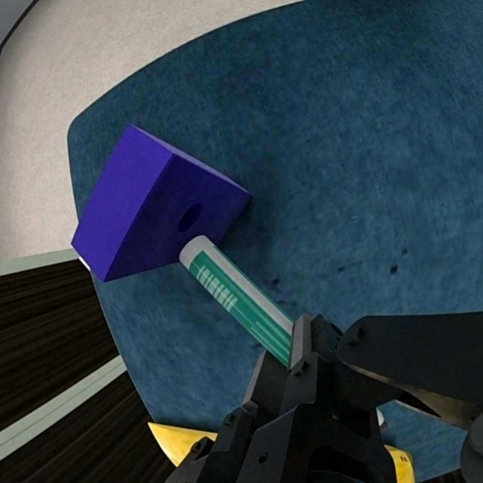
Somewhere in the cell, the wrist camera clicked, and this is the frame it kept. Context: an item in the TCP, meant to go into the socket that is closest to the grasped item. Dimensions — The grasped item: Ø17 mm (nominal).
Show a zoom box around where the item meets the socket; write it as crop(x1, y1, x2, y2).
crop(130, 170, 320, 360)
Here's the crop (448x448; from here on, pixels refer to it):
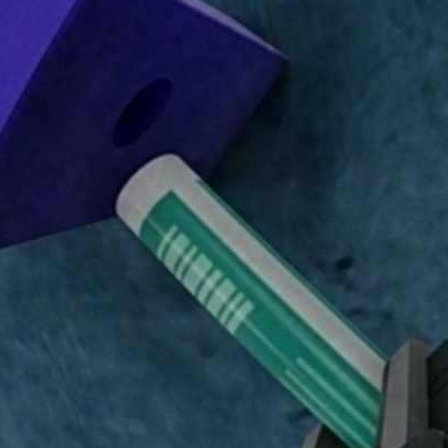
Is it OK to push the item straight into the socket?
No. Swing the item's rear end 5.5 degrees up in the image and 6.7 degrees away from the camera, pivoting on its leading end. Shift the item 11.0 mm up in the image and 2.3 mm away from the camera. Then push it straight in.
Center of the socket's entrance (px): [142, 113]
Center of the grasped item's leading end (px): [147, 185]
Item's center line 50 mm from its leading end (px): [326, 362]
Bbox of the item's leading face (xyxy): [115, 153, 178, 215]
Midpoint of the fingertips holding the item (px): [398, 436]
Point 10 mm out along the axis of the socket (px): [177, 140]
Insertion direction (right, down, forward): [-0.78, -0.60, 0.17]
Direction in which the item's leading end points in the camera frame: [-0.70, -0.65, 0.29]
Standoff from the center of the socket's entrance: 11.8 mm
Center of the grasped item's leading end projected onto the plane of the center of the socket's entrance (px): [106, 150]
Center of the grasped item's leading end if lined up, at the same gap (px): [183, 146]
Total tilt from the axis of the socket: 8.6 degrees
